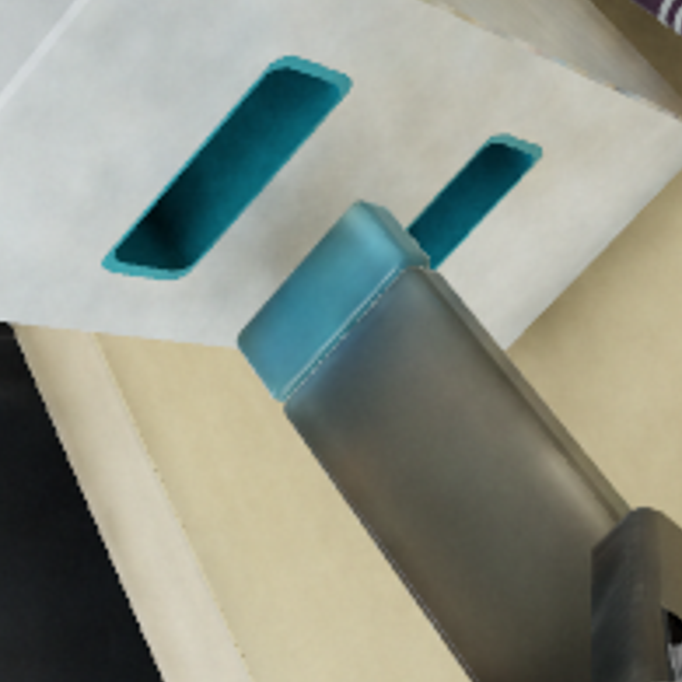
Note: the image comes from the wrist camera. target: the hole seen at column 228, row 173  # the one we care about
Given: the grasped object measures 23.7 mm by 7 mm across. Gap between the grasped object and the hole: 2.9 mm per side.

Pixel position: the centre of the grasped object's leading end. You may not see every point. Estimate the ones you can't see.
[307, 270]

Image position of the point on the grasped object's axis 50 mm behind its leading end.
[569, 619]

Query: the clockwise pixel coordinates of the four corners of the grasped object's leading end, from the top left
[354, 192], [387, 201], [262, 343], [226, 339]

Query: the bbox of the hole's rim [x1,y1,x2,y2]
[106, 62, 347, 273]

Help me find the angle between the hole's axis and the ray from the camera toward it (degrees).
56.7 degrees

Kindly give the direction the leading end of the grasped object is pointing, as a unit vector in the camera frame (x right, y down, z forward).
[-0.57, -0.65, 0.50]

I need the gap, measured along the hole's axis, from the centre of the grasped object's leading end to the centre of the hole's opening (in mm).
6.1 mm

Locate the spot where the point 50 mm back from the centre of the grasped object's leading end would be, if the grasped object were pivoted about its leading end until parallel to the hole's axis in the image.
[556, 628]

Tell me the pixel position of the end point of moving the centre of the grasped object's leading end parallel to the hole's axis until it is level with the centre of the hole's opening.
[281, 233]

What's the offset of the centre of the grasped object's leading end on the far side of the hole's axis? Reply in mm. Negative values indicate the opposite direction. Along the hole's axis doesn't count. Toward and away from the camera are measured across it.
17.1

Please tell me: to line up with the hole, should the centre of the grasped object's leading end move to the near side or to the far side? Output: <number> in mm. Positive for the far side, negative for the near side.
-17.1

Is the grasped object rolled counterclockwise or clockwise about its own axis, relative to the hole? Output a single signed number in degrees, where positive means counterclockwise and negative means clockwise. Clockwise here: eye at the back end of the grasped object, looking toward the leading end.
-0.8
